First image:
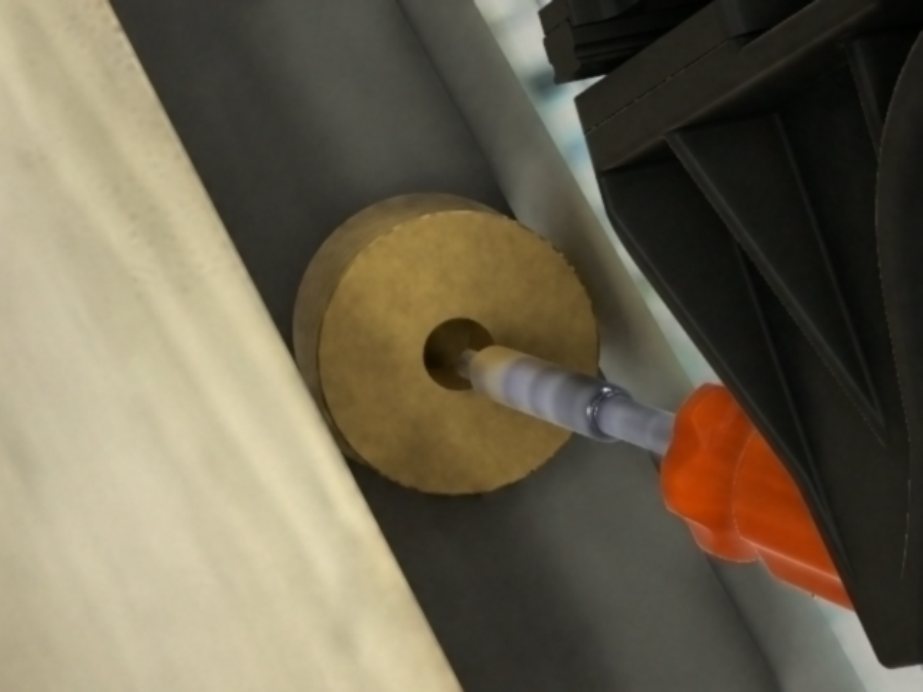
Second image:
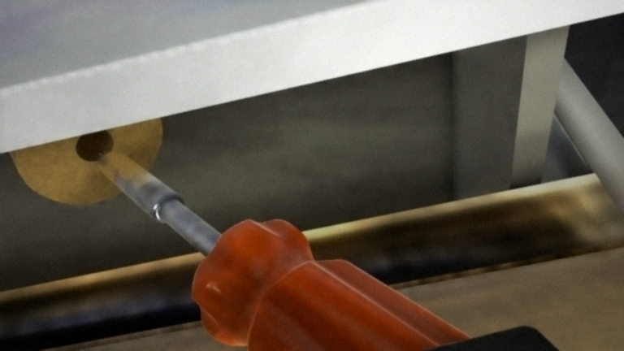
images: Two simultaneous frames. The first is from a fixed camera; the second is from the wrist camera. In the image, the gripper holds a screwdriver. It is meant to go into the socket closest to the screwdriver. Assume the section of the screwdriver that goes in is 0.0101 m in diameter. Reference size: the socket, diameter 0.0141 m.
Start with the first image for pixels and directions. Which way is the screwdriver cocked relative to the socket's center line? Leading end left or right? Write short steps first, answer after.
Leading end at [463, 360]
50 mm back along its center line: [583, 404]
If it were straight, that would be at [514, 404]
The difference has a component of 71.6 px right
At about 5.69 px/mm, that's 71.6 / 5.69 = 12.6 mm
Its rear end leans asin(12.6 / 50) = 15° that way, so its leading end points left
=> left
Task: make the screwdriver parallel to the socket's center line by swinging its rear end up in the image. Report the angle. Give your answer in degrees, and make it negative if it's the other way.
1
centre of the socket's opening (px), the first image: [459, 354]
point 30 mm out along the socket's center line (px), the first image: [488, 378]
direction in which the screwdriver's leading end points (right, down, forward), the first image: [-0.42, -0.15, 0.90]
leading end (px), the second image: [101, 154]
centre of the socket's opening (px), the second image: [95, 145]
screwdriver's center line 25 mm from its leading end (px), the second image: [125, 173]
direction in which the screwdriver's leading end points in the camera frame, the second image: [-0.62, -0.30, 0.72]
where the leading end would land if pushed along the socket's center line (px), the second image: [96, 146]
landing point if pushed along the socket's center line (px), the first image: [457, 356]
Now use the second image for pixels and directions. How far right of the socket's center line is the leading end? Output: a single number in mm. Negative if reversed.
0.2
